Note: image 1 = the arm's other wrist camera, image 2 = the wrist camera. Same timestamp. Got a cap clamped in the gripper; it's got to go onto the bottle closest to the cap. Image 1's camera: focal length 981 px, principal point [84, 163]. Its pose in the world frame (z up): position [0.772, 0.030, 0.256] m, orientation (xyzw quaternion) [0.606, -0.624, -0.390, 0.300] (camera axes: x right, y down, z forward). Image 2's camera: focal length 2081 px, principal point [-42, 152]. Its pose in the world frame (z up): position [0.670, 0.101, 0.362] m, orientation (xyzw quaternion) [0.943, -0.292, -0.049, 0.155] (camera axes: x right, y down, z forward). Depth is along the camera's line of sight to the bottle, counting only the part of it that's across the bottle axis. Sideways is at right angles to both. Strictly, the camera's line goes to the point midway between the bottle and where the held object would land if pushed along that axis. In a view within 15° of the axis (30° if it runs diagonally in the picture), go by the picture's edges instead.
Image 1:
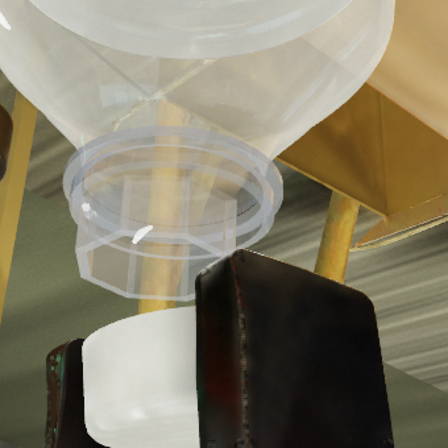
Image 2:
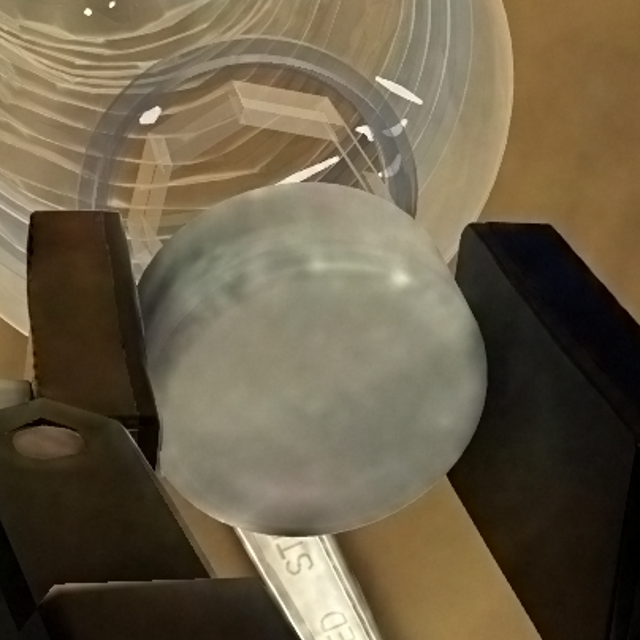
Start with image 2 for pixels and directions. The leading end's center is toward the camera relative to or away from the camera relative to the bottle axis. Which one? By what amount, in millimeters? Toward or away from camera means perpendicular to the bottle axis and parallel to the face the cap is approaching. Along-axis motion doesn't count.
Away, 4.7 mm
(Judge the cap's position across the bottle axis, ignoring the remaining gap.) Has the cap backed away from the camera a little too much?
Yes
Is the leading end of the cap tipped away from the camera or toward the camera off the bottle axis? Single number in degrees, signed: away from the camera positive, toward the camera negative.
-11
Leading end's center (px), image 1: [186, 340]
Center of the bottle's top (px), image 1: [155, 268]
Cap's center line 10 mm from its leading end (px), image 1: [197, 419]
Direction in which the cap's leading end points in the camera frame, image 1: [-0.08, -0.88, 0.46]
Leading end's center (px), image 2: [289, 327]
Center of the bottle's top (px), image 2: [264, 232]
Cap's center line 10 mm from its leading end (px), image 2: [311, 402]
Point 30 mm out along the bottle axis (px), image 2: [323, 387]
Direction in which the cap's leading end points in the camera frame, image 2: [-0.03, -0.49, 0.87]
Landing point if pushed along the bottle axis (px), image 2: [273, 284]
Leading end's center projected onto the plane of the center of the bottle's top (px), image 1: [189, 276]
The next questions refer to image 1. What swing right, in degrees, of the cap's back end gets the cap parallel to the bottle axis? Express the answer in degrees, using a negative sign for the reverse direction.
-10
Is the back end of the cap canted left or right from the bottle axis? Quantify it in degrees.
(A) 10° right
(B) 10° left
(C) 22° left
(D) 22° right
A
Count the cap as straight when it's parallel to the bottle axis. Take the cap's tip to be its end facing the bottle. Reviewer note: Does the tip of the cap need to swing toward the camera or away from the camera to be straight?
The tip needs to swing 4° away from the camera.
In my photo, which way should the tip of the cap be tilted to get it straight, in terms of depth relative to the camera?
Away from the camera
